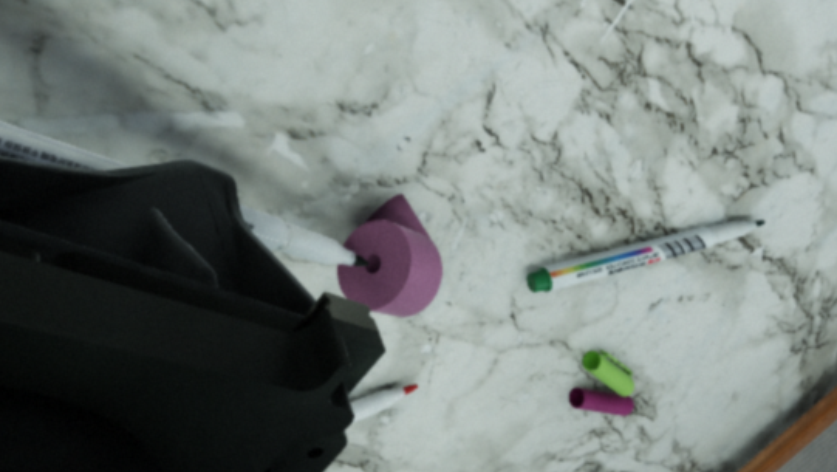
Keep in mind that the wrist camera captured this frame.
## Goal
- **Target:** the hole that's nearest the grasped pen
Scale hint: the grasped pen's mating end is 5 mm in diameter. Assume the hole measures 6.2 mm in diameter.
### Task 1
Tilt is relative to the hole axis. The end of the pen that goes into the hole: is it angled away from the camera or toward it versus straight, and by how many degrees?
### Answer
Toward the camera, 14°
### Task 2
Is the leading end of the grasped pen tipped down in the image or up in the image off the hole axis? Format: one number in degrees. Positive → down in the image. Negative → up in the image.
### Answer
+1
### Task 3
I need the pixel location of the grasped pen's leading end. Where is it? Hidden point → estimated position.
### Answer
(367, 264)
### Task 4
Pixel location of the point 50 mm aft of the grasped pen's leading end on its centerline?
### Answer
(234, 221)
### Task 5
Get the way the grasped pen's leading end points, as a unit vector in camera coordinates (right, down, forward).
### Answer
[0.70, 0.34, 0.63]
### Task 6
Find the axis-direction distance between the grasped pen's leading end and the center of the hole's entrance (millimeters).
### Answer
2.7 mm
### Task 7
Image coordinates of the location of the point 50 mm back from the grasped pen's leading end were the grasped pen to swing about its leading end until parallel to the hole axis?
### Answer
(259, 232)
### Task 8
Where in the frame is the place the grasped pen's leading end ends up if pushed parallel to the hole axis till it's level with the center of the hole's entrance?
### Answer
(372, 265)
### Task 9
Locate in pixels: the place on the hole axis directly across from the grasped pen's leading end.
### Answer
(368, 262)
